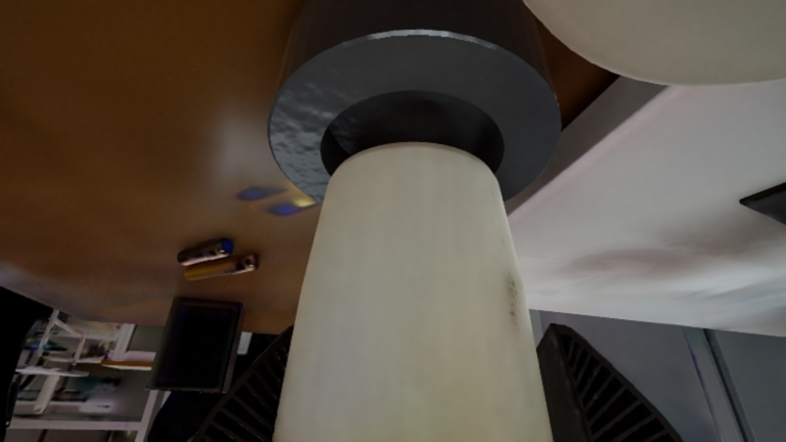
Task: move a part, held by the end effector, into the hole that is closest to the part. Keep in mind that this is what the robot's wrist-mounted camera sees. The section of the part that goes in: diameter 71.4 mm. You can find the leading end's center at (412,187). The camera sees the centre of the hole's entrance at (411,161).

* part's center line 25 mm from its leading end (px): (411,244)
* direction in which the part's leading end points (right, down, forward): [0.03, -0.91, 0.41]
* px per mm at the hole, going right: 2.4
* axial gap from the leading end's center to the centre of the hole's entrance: 9.8 mm
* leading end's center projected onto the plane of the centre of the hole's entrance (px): (412,168)

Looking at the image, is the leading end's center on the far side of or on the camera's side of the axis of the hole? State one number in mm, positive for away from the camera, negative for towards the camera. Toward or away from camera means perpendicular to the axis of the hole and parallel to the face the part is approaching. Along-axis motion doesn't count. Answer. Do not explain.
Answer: 4.6

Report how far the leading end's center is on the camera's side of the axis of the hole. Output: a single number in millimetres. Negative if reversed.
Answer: -4.6

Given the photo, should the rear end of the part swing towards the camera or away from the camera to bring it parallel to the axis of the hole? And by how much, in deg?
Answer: 4° towards

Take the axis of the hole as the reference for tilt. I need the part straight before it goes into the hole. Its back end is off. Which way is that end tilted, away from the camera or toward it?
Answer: Away from the camera.
